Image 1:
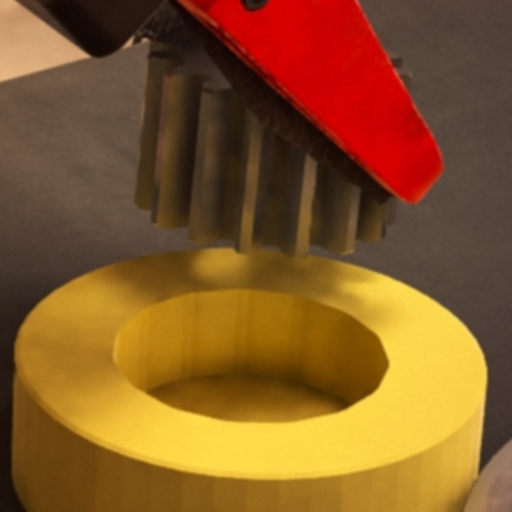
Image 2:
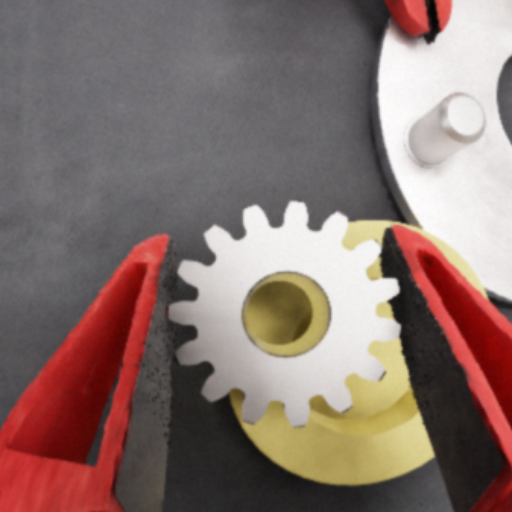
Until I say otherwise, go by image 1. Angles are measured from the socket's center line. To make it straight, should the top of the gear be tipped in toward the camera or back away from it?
It should be tipped 5.5 degrees in toward the camera.
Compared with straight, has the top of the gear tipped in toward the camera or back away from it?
It has tipped 5.5 degrees back away from the camera.
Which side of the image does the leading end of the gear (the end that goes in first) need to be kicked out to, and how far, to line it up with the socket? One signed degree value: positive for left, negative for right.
-2.3°
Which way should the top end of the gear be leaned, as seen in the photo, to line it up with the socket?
Left
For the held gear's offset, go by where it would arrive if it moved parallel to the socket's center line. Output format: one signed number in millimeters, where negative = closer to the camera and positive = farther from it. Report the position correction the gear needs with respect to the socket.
-28.9
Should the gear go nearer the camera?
Yes
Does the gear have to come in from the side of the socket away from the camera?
Yes
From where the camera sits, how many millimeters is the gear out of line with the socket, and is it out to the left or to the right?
0.7 mm, to the right
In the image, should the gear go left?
Yes
